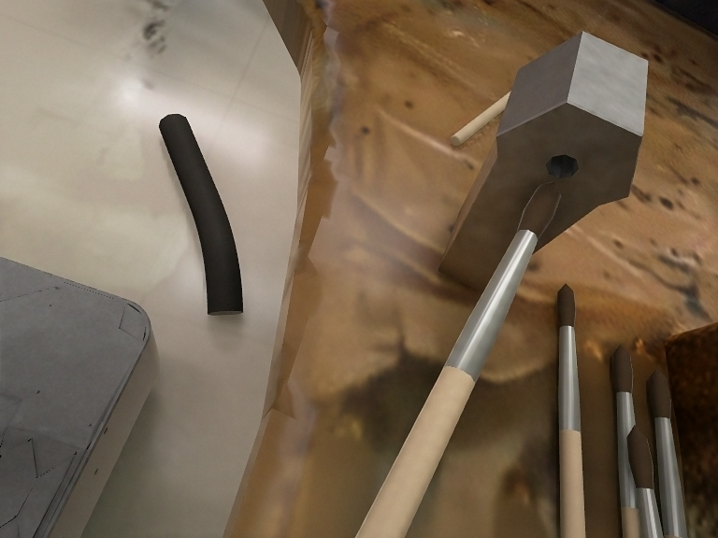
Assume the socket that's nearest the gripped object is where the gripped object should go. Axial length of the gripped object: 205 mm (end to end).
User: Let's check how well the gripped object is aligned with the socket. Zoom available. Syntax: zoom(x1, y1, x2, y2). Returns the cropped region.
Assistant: zoom(490, 140, 610, 260)
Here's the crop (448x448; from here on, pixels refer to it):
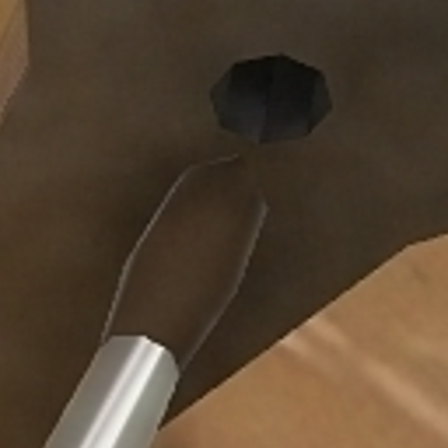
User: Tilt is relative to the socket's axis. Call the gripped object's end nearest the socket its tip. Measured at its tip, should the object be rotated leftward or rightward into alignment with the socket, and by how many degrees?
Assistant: Leftward, 9.2°
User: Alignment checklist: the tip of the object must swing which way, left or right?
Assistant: left
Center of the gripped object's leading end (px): (240, 155)
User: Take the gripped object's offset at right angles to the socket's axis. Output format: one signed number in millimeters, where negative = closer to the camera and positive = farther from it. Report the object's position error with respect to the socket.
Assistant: 2.2
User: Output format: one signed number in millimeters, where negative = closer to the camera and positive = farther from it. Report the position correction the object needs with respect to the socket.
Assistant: -2.2
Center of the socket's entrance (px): (270, 100)
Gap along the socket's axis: 2.7 mm
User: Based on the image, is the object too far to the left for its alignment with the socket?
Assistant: Yes
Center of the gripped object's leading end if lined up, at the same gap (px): (263, 129)
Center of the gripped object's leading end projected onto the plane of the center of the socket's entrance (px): (246, 126)
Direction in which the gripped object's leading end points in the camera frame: [0.51, -0.73, 0.45]
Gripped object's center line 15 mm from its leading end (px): (157, 325)
